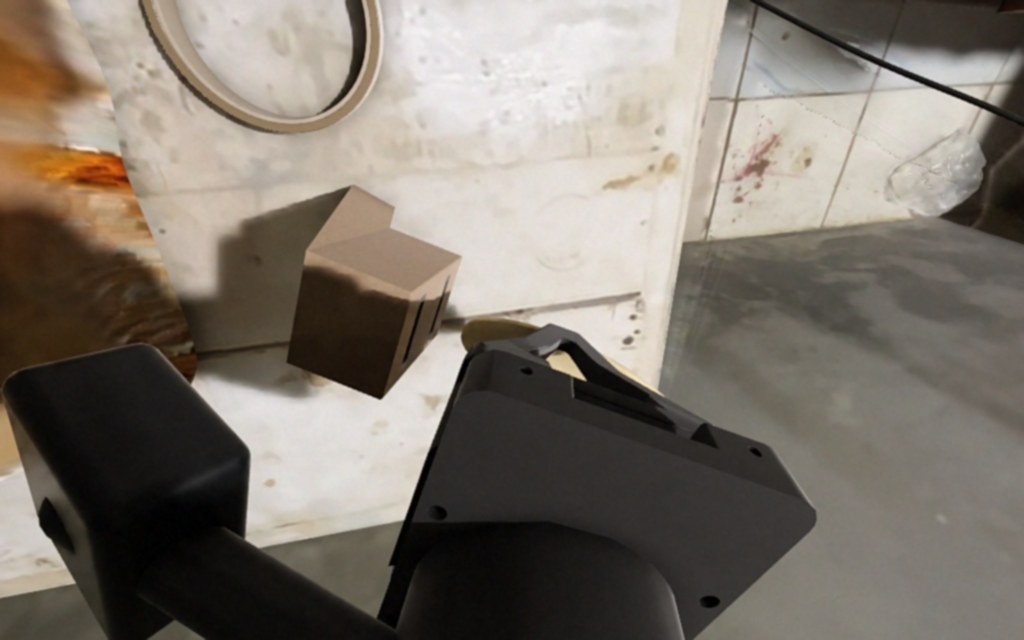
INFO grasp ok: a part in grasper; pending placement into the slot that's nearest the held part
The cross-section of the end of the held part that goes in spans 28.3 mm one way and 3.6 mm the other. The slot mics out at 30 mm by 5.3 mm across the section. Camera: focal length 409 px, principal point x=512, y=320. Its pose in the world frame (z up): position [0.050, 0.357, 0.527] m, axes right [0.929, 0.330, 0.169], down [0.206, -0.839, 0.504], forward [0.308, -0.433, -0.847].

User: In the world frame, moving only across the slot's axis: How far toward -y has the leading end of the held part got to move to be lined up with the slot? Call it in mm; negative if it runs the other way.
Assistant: 5.0
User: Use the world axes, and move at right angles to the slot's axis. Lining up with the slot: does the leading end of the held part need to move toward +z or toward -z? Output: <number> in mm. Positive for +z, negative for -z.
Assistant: 8.6
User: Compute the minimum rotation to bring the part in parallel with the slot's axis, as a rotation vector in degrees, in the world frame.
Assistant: [0, 4, 1]
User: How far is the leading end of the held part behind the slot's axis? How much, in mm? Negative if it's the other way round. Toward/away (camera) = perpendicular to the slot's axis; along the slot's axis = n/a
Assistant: 5.3
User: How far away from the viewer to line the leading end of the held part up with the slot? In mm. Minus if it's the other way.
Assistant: -5.3
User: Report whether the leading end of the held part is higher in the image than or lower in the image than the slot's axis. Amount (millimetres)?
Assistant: 9.0 mm higher
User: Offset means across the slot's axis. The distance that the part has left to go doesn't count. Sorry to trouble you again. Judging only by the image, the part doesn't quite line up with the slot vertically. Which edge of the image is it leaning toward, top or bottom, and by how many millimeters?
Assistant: Top, 9.0 mm
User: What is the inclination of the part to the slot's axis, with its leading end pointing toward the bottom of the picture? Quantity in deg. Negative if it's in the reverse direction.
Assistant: -3
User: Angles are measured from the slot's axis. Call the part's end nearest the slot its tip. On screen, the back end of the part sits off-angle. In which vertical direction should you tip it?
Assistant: Up
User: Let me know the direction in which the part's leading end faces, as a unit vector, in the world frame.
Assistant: [-0.91, 0.02, -0.40]
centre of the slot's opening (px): x=412, y=333
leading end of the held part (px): x=463, y=330
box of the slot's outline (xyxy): [401, 299, 424, 365]
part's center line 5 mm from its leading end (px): x=473, y=334
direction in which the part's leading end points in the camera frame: [-0.91, -0.41, 0.05]
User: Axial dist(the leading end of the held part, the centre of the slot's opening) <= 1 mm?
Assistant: no
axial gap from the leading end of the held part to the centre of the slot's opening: 18.4 mm
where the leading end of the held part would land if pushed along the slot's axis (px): x=423, y=314
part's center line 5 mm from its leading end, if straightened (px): x=473, y=334
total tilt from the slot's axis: 4°
